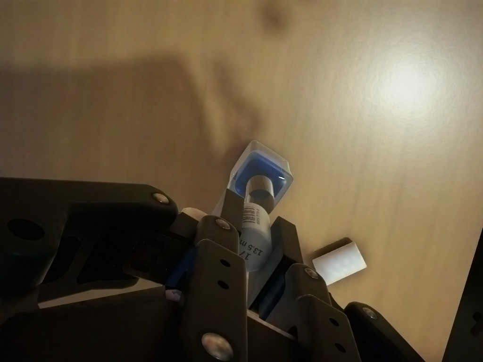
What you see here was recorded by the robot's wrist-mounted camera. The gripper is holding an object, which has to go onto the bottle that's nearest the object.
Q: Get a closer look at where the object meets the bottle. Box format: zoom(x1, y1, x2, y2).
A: zoom(180, 160, 290, 270)
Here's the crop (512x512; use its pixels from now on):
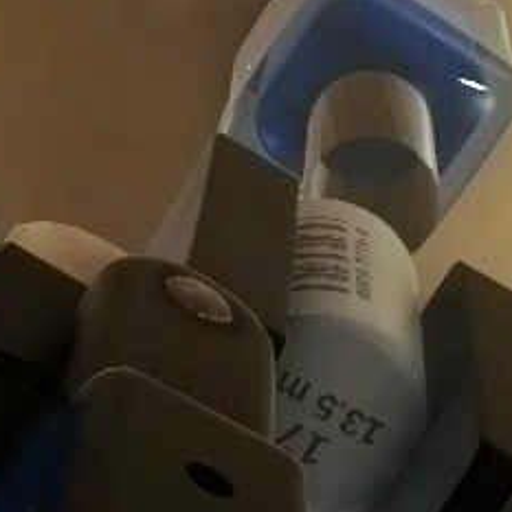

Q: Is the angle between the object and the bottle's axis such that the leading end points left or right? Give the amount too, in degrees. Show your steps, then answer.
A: Leading end at (317, 292)
20 mm back along its center line: (315, 381)
If it were straight, that would be at (312, 384)
The difference has a component of 3.2 px right
At about 13.08 px/mm, that's 3.2 / 13.08 = 0.2 mm
Its rear end leans asin(0.2 / 20) = 1° that way, so its leading end points left
Answer: Left, 1 degree

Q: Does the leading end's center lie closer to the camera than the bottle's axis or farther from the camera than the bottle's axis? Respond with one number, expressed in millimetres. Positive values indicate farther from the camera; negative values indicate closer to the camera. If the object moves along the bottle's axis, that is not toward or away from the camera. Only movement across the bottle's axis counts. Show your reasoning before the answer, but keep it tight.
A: Leading end at (317, 292), bottle at (371, 201)
Gap along the axis ≈ 19.6 mm
Pushed straight on, it lands at (322, 219)
Its miss has a component of 19.5 px farther from the camera
Scale that way ≈ 9.93 px/mm
Offset = 19.5 / 9.93 = 2.0 mm
Answer: +2.0
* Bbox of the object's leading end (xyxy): [218, 197, 417, 384]
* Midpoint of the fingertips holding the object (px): (311, 326)
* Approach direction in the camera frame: [0.04, -0.26, 0.96]
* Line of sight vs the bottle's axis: 18 degrees
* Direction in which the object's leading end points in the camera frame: [0.03, -0.25, 0.97]
